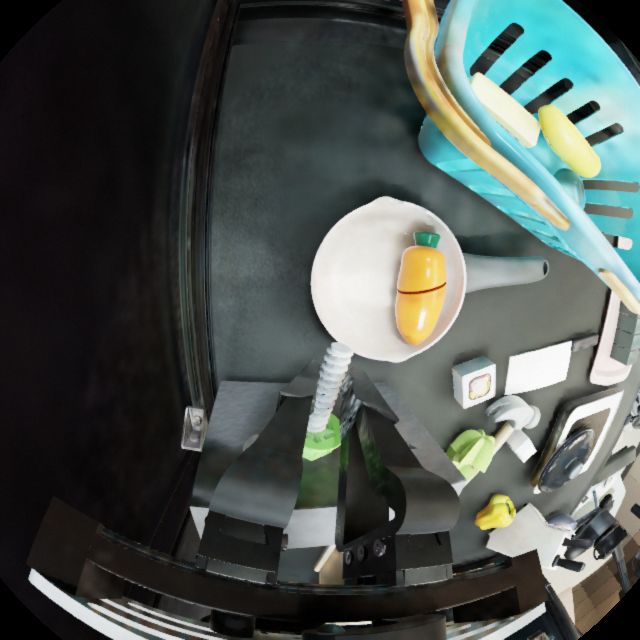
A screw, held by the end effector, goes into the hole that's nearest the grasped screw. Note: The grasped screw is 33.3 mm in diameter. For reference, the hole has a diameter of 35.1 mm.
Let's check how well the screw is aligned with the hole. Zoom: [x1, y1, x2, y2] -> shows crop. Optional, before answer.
[210, 290, 470, 550]
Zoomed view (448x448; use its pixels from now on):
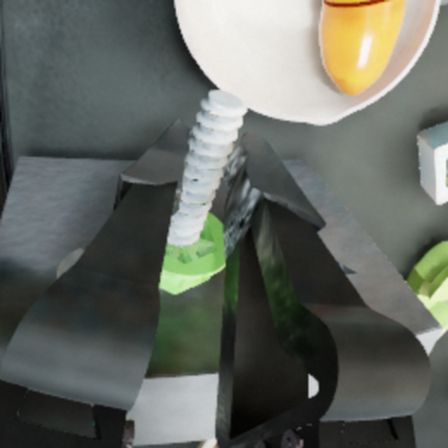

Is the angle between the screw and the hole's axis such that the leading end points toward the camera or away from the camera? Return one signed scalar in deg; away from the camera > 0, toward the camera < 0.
7

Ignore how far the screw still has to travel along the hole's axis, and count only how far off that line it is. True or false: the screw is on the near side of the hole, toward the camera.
True

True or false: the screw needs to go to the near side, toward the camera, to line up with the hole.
False

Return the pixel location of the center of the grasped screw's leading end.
(168, 262)

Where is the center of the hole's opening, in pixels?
(110, 274)

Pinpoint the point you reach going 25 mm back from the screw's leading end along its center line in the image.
(189, 203)

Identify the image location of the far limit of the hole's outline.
(114, 243)

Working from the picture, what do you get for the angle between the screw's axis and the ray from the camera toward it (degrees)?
45

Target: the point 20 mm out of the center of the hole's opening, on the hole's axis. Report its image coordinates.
(111, 227)

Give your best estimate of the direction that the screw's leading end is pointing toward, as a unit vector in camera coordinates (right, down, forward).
[-0.26, 0.90, 0.35]

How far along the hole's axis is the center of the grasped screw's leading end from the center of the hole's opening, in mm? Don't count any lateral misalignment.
11.3 mm

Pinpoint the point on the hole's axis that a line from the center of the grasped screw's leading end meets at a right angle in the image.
(110, 248)

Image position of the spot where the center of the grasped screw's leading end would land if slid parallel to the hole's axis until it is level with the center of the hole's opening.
(166, 288)

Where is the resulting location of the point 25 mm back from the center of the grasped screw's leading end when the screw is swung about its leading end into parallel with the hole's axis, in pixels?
(175, 196)
